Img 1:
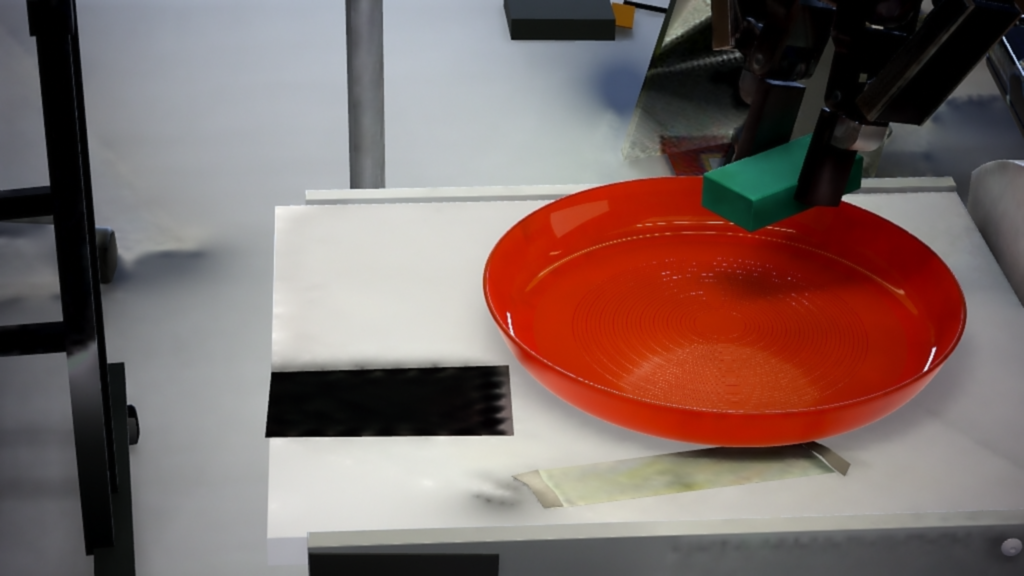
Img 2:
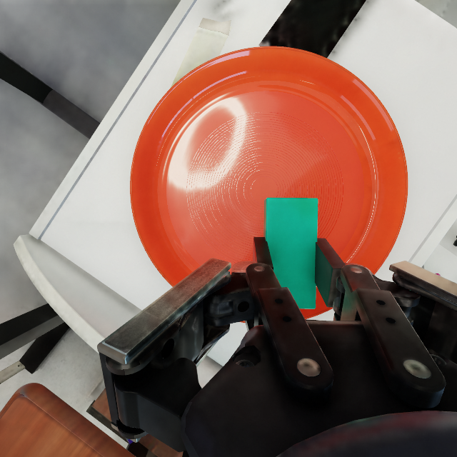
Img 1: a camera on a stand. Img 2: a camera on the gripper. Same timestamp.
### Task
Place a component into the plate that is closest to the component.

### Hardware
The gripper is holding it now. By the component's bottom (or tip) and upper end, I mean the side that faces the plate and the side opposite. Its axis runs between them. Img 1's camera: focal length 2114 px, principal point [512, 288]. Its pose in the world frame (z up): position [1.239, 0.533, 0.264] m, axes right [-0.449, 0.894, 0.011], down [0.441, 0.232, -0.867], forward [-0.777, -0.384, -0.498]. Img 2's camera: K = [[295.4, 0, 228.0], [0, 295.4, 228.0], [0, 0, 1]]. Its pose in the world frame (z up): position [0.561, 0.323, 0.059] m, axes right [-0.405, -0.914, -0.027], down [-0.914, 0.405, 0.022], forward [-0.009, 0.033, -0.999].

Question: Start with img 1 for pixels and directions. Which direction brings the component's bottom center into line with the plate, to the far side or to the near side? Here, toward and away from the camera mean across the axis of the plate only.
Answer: Near side
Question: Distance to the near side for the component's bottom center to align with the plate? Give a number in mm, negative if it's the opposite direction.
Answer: 35.8
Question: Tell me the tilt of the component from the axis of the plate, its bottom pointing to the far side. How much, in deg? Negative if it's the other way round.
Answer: 0.0
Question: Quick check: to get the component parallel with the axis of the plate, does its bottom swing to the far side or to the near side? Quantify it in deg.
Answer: 0.0°
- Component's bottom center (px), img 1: [781, 197]
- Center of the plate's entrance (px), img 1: [724, 287]
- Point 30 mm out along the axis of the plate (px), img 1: [729, 218]
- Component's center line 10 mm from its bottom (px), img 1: [783, 175]
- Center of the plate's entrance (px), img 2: [266, 188]
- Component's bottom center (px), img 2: [286, 250]
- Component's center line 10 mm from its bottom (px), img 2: [289, 252]
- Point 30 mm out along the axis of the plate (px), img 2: [271, 182]
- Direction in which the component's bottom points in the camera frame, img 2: [0.03, -0.02, 1.00]
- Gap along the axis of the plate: 21.7 mm
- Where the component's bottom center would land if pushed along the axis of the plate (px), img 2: [281, 247]
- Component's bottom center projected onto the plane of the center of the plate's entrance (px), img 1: [777, 246]
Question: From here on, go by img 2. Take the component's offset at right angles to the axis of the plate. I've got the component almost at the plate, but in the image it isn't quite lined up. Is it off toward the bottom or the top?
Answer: bottom
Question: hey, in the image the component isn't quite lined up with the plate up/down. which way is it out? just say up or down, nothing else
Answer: down
